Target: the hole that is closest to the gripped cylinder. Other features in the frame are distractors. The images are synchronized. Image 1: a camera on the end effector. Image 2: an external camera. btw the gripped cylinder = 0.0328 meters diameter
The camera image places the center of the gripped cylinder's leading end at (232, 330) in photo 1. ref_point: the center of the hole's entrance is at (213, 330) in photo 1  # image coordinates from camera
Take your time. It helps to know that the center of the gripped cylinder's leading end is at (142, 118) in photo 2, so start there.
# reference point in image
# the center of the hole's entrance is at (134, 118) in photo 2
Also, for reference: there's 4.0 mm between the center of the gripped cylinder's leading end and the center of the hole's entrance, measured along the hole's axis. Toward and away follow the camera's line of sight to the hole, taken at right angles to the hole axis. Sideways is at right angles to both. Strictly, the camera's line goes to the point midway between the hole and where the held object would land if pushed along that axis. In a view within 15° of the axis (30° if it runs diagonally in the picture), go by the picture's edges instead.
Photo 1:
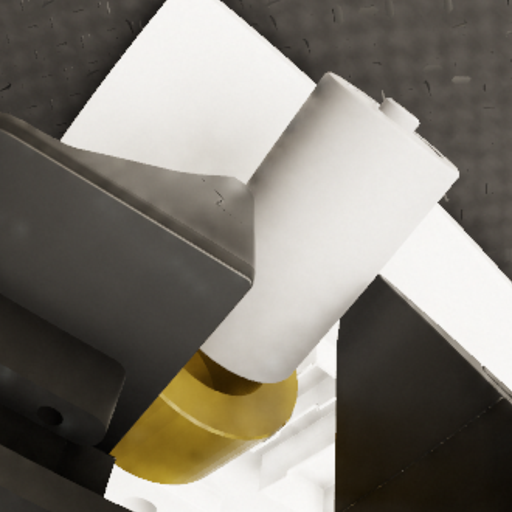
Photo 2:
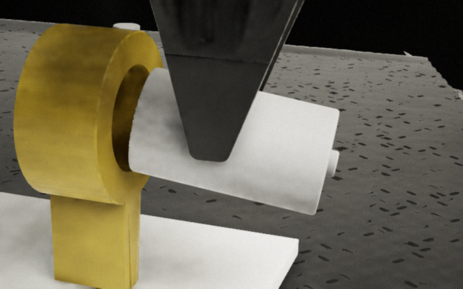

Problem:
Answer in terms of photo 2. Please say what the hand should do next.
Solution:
Swing the gripped cylinder's tail end 6° up in the image and 10° closer to the camera, pivoting on its leading end. Shift the gripped cylinder 2.9 mm farther from the camera. Then slide it straight in.
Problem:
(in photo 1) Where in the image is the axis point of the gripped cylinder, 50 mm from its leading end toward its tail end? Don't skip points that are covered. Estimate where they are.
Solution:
(369, 153)
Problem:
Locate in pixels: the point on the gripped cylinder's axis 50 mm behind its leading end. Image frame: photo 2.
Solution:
(300, 156)
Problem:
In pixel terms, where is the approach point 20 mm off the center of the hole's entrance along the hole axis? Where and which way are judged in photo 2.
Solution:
(194, 125)
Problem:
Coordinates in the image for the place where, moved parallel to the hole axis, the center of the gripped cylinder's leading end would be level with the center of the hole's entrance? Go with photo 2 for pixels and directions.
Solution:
(130, 117)
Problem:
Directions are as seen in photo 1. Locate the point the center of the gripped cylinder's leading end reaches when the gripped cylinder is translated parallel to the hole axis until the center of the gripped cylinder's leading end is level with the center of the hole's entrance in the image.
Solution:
(221, 340)
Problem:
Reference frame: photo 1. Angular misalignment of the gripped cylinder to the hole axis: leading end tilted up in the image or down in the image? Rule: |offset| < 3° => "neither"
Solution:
down
